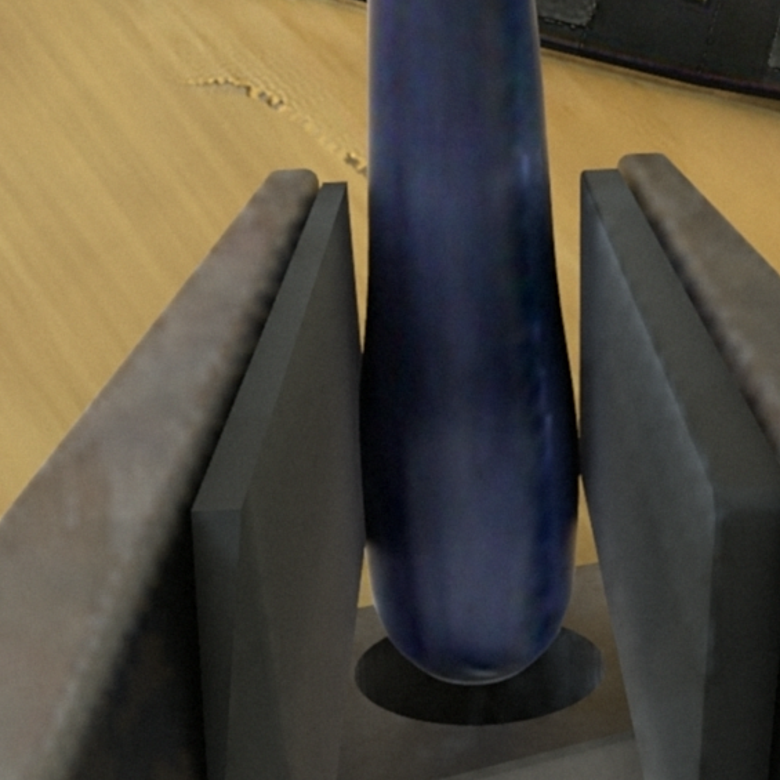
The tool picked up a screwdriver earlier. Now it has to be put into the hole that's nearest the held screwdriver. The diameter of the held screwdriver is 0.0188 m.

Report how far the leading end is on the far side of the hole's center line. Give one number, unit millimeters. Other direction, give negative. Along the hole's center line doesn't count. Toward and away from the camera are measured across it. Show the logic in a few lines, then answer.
Leading end at [476, 660], hole at [479, 664]
Gap along the axis ≈ 1.2 mm
Pushed straight in, it lands at [476, 673]
Its miss has a component of 8.7 px closer to the camera
Scale that way ≈ 4.89 px/mm
Offset = 8.7 / 4.89 = 1.8 mm
Answer: -1.8
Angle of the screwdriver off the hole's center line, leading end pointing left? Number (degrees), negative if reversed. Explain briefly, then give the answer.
Leading end at [476, 660]
50 mm back along its center line: [442, 79]
If it were straight, that would be at [452, 81]
The difference has a component of 9.6 px left
At about 12.66 px/mm, that's 9.6 / 12.66 = 0.8 mm
Its rear end leans asin(0.8 / 50) = 1° that way, so its leading end points right
Answer: -1
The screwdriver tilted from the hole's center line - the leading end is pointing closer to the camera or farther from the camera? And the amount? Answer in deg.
Farther, 5 deg
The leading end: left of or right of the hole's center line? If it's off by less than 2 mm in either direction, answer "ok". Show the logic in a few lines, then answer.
Leading end at [476, 660], hole at [479, 664]
Gap along the axis ≈ 1.2 mm
Pushed straight in, it lands at [476, 673]
Its miss has a component of 3.0 px left
Scale that way ≈ 11.11 px/mm
Offset = 3.0 / 11.11 = 0.3 mm
Answer: ok
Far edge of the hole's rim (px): [477, 615]
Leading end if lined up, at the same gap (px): [479, 652]
